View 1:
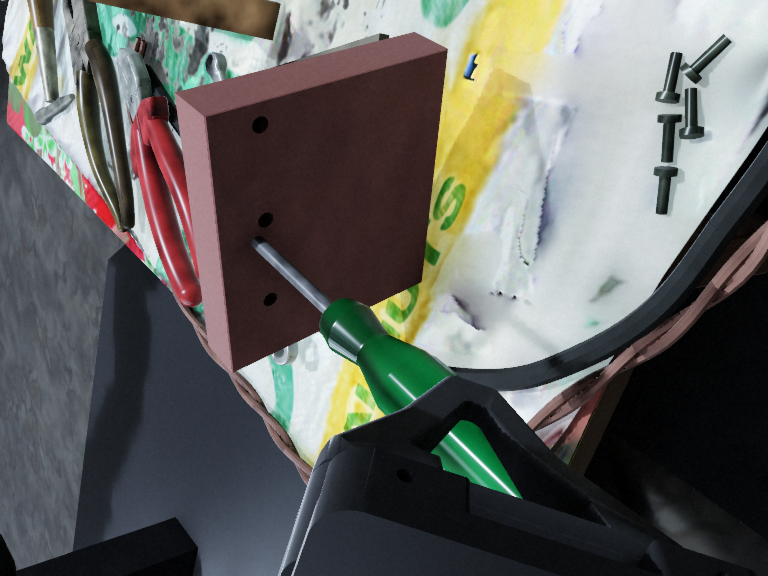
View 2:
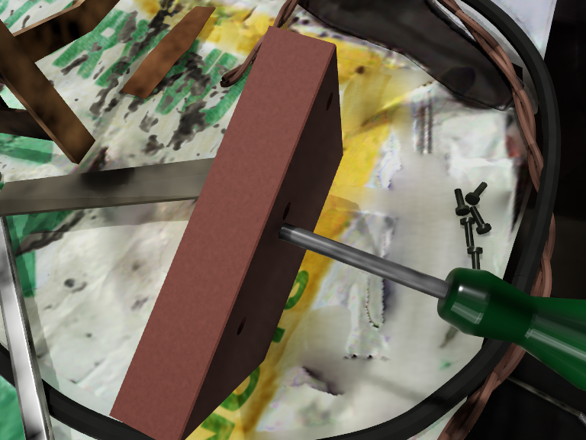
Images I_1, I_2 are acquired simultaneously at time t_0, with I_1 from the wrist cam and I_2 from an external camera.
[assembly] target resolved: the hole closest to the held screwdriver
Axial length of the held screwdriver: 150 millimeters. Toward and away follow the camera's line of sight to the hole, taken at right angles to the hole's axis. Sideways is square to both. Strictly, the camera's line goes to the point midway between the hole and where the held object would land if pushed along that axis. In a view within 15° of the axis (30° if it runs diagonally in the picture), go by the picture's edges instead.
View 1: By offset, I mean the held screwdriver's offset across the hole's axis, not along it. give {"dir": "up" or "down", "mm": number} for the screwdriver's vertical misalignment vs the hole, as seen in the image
{"dir": "down", "mm": 7.7}
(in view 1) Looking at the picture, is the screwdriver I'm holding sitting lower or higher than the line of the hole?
lower
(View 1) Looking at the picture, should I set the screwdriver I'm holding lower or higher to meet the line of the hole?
higher
